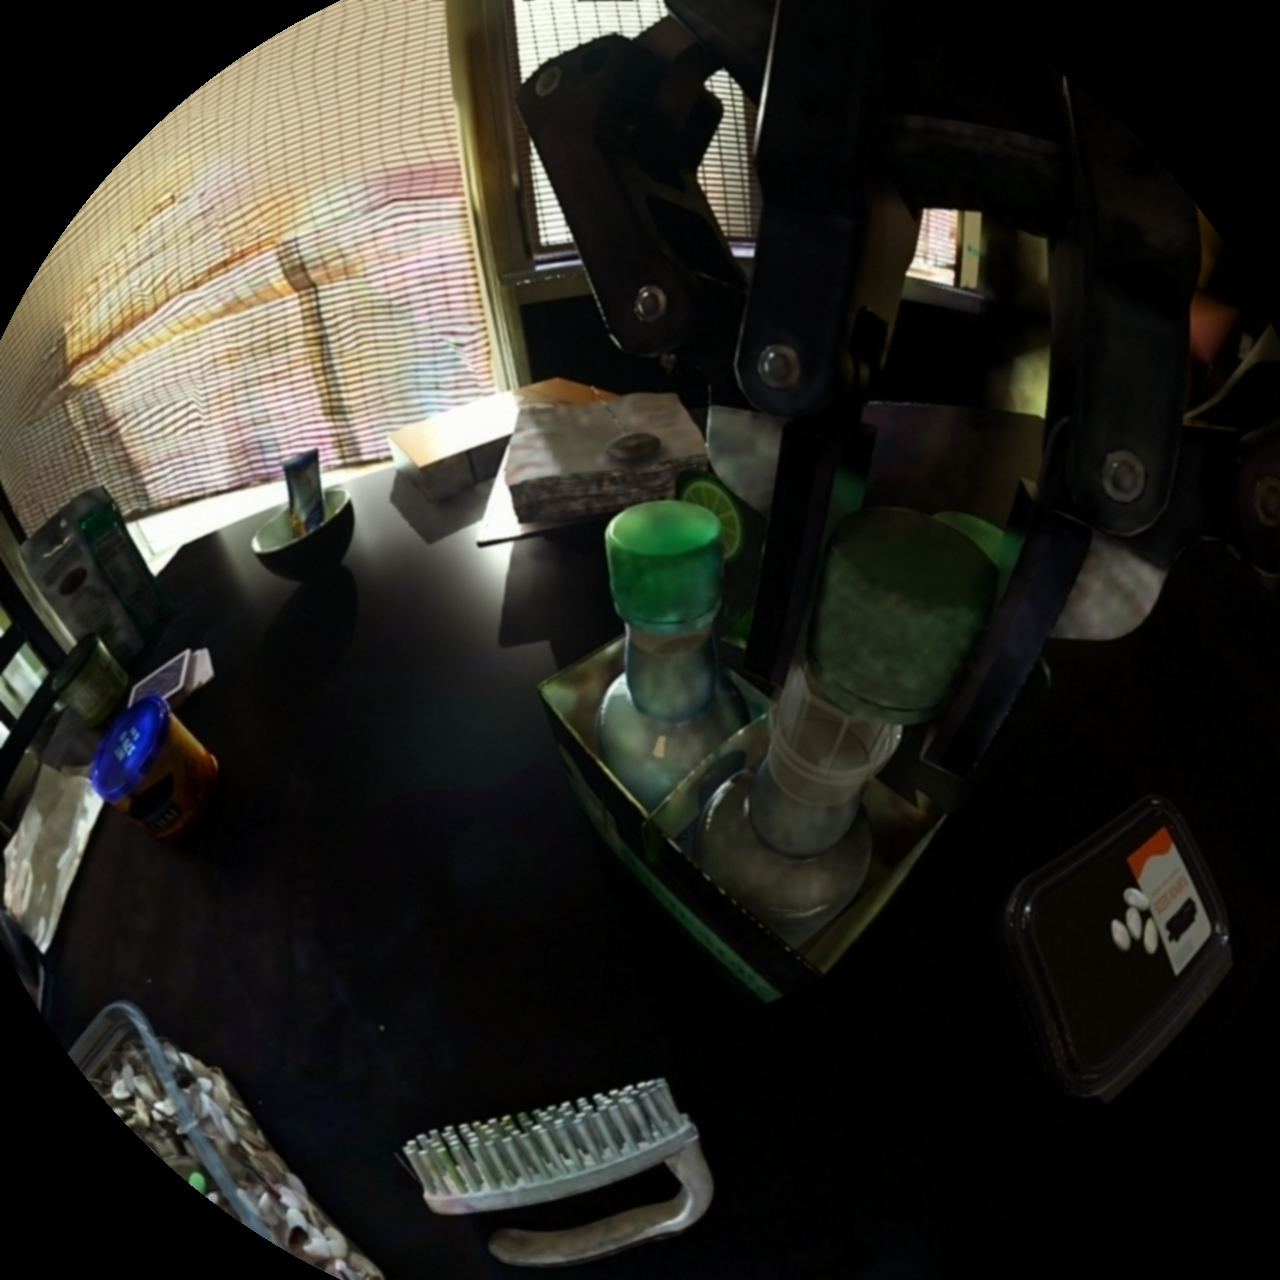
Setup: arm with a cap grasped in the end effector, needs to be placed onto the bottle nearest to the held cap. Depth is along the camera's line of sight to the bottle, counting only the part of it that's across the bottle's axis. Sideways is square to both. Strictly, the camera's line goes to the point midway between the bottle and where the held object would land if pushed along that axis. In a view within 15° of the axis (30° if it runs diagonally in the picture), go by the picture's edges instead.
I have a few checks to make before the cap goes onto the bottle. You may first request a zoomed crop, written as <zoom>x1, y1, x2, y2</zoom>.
<zoom>690, 480, 1020, 810</zoom>
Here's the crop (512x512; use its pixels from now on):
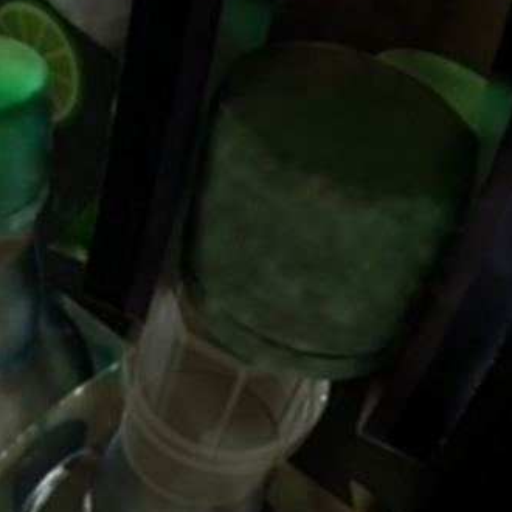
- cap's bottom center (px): [298, 280]
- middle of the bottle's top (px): [252, 296]
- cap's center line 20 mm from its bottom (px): [355, 111]
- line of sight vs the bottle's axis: 46 degrees
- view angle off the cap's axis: 48 degrees
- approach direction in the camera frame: [0.07, 0.72, 0.68]
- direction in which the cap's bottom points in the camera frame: [0.08, 0.72, 0.69]
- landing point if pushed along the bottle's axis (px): [290, 300]
